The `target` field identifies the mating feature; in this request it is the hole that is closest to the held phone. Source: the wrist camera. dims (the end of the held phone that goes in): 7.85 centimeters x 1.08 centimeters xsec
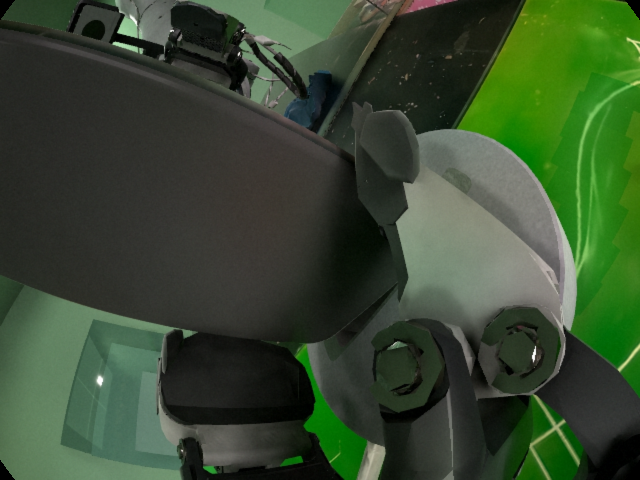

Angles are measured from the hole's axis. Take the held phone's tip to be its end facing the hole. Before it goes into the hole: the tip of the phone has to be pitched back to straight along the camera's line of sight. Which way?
Toward the lens
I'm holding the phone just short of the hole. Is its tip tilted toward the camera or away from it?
Away from the camera.
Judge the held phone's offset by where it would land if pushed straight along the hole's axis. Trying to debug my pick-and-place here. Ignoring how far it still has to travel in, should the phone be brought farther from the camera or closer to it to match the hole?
Closer
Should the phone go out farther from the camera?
No
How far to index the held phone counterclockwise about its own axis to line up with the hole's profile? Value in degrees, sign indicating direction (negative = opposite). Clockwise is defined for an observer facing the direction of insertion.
+9
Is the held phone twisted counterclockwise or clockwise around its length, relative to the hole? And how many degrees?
9° clockwise
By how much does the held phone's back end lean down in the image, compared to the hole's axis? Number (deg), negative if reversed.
+1
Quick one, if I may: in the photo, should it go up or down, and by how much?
Up, 5.7 mm
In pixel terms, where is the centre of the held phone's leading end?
(375, 289)
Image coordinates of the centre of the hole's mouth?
(387, 277)
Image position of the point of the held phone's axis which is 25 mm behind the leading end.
(328, 278)
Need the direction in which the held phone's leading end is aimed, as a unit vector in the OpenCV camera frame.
[0.79, 0.27, 0.56]
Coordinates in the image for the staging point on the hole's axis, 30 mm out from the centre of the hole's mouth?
(325, 259)
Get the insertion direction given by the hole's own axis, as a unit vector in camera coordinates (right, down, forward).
[0.84, 0.28, 0.46]
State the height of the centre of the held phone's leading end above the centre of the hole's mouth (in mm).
1.9
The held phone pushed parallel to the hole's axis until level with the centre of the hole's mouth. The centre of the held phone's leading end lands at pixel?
(379, 290)
